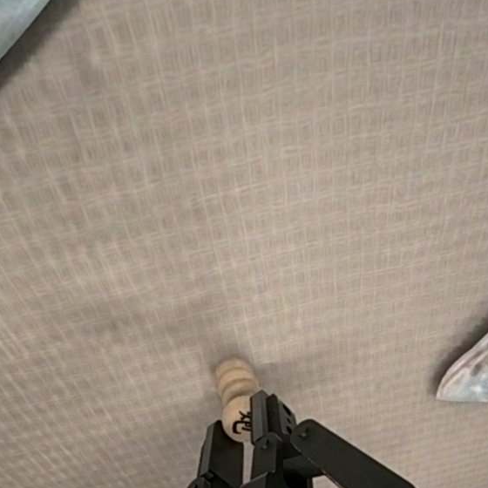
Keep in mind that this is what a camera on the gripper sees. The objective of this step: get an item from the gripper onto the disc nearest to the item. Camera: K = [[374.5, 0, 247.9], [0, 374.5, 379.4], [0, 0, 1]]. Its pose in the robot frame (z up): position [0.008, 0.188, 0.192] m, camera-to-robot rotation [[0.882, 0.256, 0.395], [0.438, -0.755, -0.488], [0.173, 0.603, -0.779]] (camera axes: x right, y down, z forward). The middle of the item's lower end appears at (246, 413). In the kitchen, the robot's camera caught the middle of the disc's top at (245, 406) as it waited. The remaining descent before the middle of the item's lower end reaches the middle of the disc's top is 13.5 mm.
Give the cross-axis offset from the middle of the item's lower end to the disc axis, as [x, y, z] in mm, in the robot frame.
[4.4, -5.5, 0.0]
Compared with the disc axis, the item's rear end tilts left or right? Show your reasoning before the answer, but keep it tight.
Leading end at (246, 413)
10 mm back along its center line: (245, 424)
If it were straight, that would be at (249, 426)
The difference has a component of 4.0 px left
At about 1.95 px/mm, that's 4.0 / 1.95 = 2.1 mm
Its rear end leans asin(2.1 / 10) = 12° that way, so its leading end points right
Answer: left
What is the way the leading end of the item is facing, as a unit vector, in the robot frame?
[0.29, -0.05, -0.96]
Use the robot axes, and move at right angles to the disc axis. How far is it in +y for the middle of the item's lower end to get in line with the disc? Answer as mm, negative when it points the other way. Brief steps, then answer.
Move right ≈ 0.2 mm, along [0.80, 0.60, 0.00]
Move away from the camera ≈ 7.1 mm, along [0.60, -0.80, 0.00]
y: 0.2 × 0.6 + 7.1 × -0.8 = -5.6 mm
Answer: -5.6
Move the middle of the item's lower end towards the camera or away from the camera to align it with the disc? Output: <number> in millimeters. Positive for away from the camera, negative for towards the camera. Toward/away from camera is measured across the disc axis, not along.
7.1
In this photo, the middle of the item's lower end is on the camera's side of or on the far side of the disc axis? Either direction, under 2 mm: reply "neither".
camera's side
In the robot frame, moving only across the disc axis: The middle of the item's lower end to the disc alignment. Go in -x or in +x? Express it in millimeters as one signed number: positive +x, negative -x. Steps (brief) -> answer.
Move right ≈ 0.2 mm, along [0.80, 0.60, 0.00]
Move away from the camera ≈ 7.1 mm, along [0.60, -0.80, 0.00]
x: 0.2 × 0.8 + 7.1 × 0.6 = 4.4 mm
Answer: 4.4
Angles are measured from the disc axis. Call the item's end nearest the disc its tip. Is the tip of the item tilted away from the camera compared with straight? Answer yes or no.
yes
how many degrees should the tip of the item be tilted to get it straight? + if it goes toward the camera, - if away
+13°
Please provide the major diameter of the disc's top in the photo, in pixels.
40
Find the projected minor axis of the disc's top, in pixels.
29
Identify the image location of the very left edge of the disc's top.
(225, 411)
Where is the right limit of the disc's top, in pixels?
(264, 401)
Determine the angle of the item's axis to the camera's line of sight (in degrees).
33
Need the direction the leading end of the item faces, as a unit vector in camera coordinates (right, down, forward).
[0.07, -0.47, 0.88]
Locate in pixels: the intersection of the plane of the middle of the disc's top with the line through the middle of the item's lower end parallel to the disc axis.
(242, 397)
